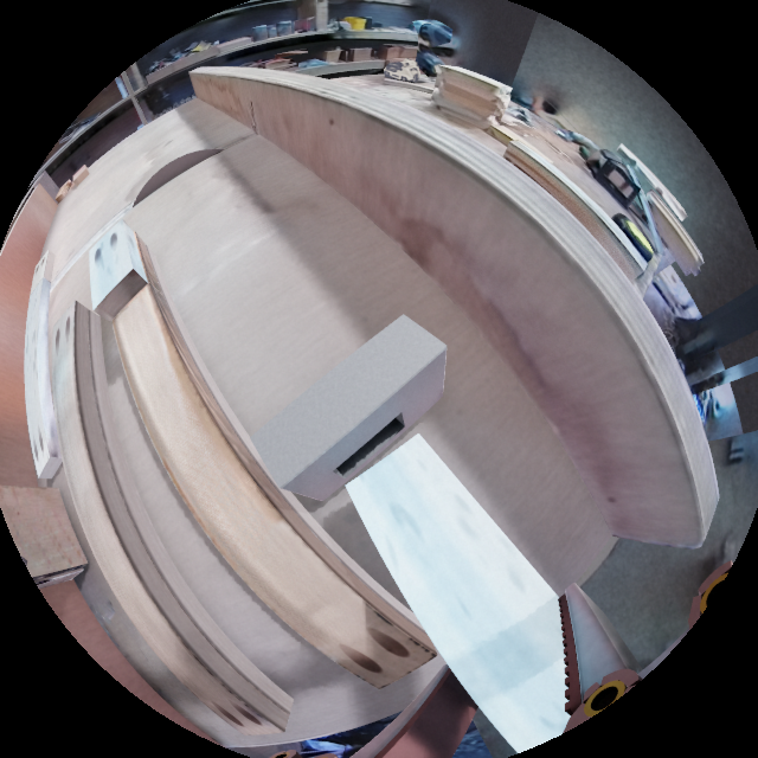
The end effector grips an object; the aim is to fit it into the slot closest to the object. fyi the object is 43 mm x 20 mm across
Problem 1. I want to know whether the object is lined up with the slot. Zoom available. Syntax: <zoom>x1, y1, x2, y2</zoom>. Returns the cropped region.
<zoom>260, 340, 590, 670</zoom>
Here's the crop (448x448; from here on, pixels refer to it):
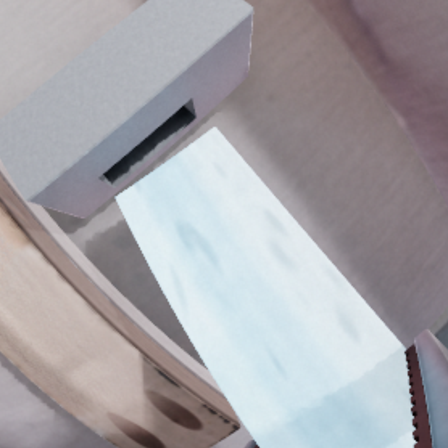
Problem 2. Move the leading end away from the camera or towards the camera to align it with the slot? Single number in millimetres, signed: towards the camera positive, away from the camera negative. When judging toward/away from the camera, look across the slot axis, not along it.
-0.3
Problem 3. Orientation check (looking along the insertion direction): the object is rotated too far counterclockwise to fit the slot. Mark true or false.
True
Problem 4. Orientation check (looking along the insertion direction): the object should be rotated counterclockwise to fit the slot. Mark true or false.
False
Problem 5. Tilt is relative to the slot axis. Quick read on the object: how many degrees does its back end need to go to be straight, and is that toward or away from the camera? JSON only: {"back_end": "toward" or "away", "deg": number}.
{"back_end": "away", "deg": 20}
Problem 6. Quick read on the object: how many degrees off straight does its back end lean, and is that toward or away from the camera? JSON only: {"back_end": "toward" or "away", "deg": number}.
{"back_end": "toward", "deg": 20}
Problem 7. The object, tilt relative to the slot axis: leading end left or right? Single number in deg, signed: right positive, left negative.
8
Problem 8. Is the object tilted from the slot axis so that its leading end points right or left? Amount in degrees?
8° right
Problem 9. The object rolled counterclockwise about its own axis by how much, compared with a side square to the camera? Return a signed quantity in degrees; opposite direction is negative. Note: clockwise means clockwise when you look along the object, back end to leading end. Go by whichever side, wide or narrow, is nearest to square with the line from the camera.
5
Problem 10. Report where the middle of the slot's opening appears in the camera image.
(151, 146)
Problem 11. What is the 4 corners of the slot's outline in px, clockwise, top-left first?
(97, 178), (192, 97), (196, 117), (114, 188)
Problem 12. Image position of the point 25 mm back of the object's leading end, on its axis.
(210, 226)
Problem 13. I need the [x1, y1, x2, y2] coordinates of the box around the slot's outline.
[97, 97, 196, 188]
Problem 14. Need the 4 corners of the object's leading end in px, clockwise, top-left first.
(114, 196), (214, 125), (230, 151), (139, 215)
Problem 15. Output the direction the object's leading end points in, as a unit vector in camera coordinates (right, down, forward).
[-0.43, -0.49, 0.76]
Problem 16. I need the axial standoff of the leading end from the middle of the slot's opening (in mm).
14.4
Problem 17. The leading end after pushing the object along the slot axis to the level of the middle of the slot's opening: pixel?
(150, 146)
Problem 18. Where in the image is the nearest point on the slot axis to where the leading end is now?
(176, 173)
